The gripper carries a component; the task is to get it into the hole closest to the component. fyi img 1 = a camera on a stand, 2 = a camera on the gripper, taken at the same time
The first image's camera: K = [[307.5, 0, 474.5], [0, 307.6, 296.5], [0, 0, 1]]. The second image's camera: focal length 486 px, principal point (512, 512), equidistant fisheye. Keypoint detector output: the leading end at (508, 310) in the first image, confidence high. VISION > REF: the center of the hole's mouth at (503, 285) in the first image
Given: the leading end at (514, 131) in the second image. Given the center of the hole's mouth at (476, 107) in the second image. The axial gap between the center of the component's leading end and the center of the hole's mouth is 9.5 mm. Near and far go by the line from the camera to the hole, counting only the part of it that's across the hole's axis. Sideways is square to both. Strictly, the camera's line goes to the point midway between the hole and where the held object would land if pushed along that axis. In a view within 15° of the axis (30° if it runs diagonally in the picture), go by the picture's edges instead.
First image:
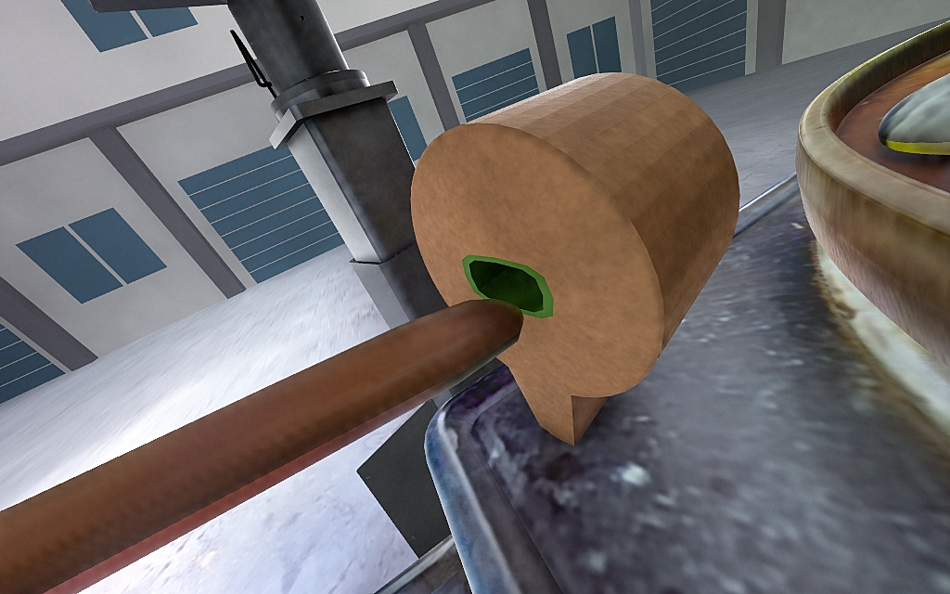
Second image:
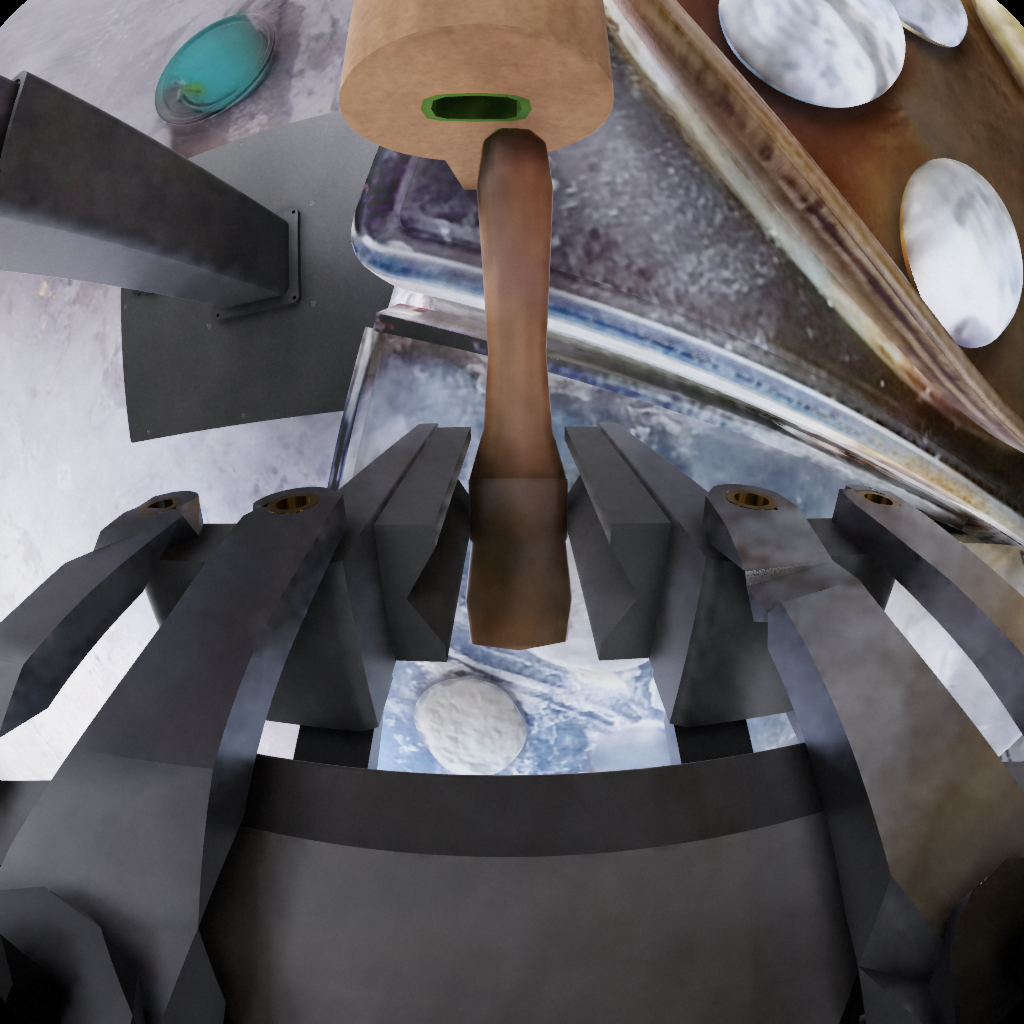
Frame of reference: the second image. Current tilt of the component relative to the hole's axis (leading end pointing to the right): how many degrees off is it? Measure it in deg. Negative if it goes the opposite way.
0
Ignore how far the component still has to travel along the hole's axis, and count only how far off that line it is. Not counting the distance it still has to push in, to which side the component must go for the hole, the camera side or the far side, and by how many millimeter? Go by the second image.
To the far side, 1.1 mm.
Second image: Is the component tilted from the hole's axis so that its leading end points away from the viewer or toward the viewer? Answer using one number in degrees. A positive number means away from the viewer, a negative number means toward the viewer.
14
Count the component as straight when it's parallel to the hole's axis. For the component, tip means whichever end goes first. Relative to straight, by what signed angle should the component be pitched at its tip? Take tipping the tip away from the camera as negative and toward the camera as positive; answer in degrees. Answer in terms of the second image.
+14°
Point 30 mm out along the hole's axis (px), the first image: (415, 357)
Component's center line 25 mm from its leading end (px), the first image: (411, 359)
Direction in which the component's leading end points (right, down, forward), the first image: [0.76, -0.33, 0.57]
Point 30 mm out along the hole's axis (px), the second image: (475, 195)
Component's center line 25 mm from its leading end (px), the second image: (515, 196)
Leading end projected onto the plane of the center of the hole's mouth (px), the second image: (513, 105)
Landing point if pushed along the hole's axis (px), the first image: (533, 287)
